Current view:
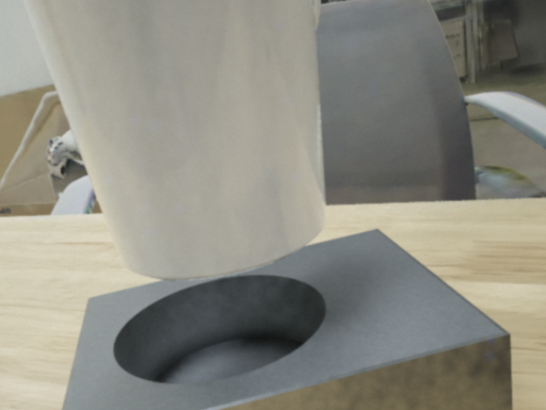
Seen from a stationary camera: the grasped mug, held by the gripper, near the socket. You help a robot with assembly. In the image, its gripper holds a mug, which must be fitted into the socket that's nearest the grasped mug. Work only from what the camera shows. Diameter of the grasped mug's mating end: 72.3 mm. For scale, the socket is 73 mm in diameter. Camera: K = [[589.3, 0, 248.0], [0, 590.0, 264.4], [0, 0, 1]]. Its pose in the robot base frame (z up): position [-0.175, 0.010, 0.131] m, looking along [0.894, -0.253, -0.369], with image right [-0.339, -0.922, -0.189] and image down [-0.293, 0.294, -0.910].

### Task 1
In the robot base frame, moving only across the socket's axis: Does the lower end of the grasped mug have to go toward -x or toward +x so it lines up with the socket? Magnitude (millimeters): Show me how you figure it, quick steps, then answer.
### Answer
Move to the right ≈ -7.8 mm, along [-0.22, -0.98, 0.00]
Move away from the viewer ≈ -3.9 mm, along [0.98, -0.22, 0.00]
x: -7.8 × -0.22 + -3.9 × 0.98 = -2.1 mm
Final answer: -x, 2.1 mm
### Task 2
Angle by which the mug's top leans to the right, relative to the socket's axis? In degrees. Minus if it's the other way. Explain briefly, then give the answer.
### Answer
Leading end at (223, 236)
50 mm back along its center line: (191, 81)
If it were straight, that would be at (189, 81)
The difference has a component of 1.3 px to the right
At about 3.36 px/mm, that's 1.3 / 3.36 = 0.4 mm
Its top leans asin(0.4 / 50) = 0° that way
Final answer: 0
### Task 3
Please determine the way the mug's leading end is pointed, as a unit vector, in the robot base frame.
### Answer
[0.03, 0.00, -1.00]
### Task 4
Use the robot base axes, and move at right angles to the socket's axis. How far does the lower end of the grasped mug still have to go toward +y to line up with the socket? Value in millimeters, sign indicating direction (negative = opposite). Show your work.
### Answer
Move to the right ≈ -7.8 mm, along [-0.22, -0.98, 0.00]
Move away from the viewer ≈ -3.9 mm, along [0.98, -0.22, 0.00]
y: -7.8 × -0.98 + -3.9 × -0.22 = 8.5 mm
Final answer: 8.5
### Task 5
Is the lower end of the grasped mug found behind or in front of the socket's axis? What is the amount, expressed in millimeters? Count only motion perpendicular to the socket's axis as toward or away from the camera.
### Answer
Behind, 3.9 mm
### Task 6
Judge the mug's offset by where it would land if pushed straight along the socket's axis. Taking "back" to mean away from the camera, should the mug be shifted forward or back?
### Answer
forward
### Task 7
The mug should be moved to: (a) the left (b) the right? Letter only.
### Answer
a
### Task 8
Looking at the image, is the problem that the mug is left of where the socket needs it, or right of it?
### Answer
It's right of it.
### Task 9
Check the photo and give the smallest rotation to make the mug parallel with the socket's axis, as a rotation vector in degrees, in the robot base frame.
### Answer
[0, 2, 0]
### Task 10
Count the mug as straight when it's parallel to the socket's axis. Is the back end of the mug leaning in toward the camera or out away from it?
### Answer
toward
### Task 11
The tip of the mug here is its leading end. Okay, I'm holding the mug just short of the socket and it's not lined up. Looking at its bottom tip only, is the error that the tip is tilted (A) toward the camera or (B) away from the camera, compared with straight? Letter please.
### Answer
B
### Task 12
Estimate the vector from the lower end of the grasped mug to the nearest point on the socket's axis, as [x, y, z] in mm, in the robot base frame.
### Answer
[-2.1, 8.4, 0.0]
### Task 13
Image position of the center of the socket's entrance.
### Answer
(219, 320)
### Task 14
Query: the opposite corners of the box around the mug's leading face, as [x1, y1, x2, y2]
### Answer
[122, 200, 326, 283]
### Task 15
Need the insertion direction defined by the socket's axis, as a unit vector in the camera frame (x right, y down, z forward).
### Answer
[0.19, 0.91, 0.37]
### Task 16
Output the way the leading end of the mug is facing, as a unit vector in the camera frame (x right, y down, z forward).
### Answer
[0.18, 0.90, 0.40]
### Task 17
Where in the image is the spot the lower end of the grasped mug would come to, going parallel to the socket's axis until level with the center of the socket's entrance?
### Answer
(240, 311)
